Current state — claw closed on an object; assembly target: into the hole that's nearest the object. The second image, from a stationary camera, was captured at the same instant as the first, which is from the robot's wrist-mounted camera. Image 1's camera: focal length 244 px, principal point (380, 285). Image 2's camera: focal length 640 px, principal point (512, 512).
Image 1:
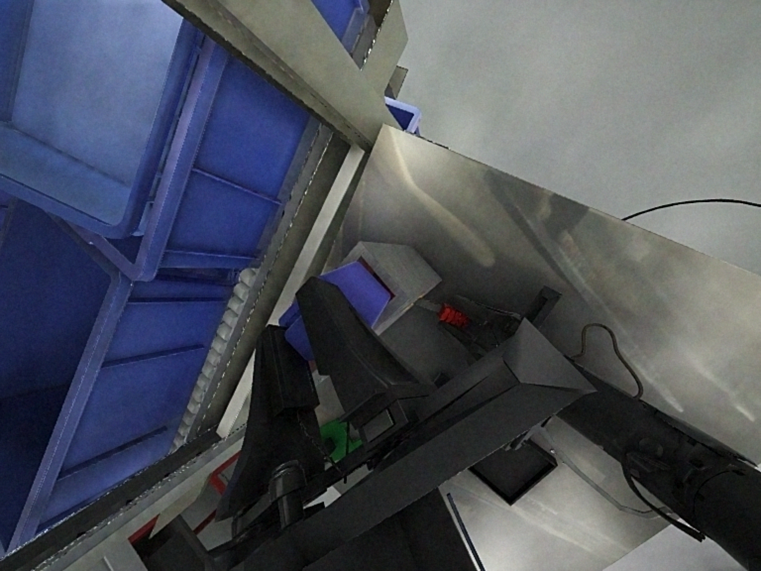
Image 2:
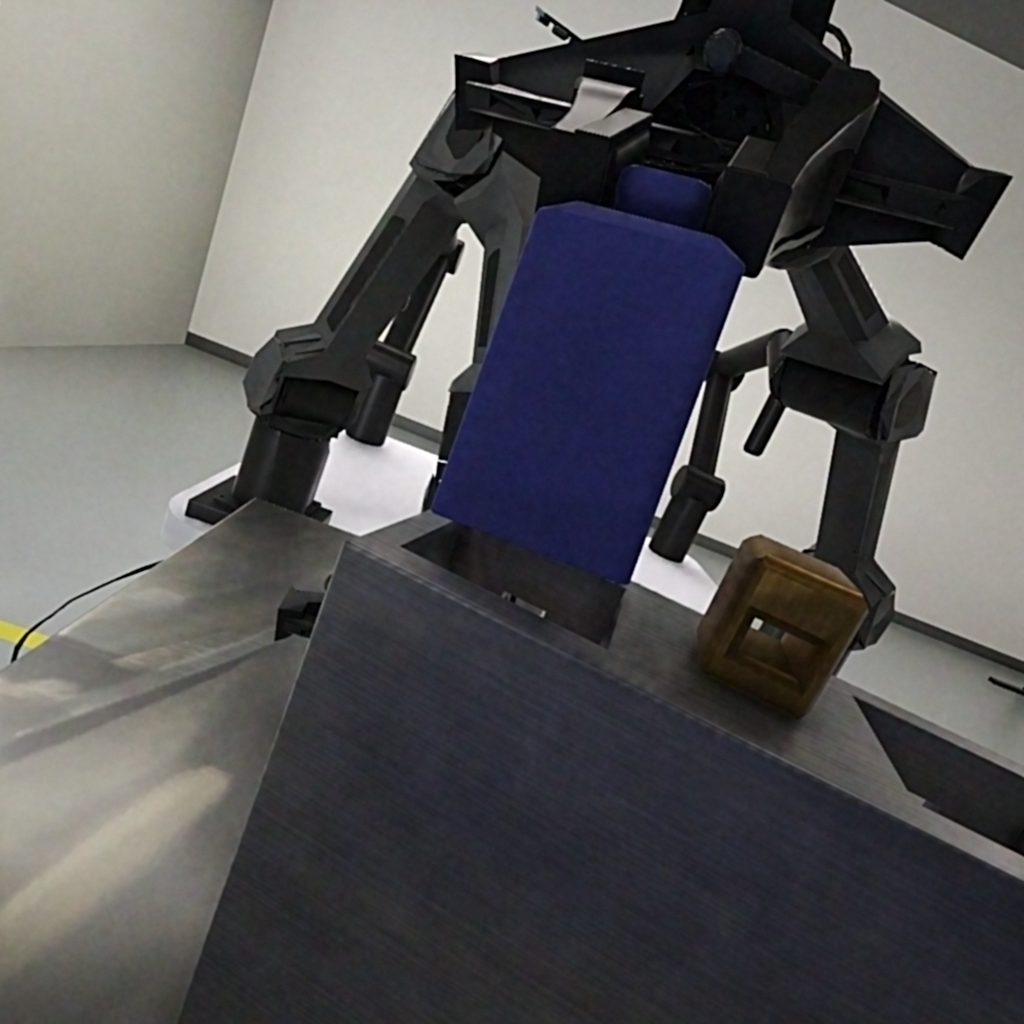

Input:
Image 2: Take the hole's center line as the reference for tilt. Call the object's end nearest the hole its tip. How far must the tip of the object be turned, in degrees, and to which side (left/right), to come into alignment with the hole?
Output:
3 degrees, left
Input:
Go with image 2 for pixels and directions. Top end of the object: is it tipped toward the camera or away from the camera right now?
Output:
away
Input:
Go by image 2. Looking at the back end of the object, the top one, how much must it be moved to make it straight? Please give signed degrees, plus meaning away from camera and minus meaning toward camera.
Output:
-12°
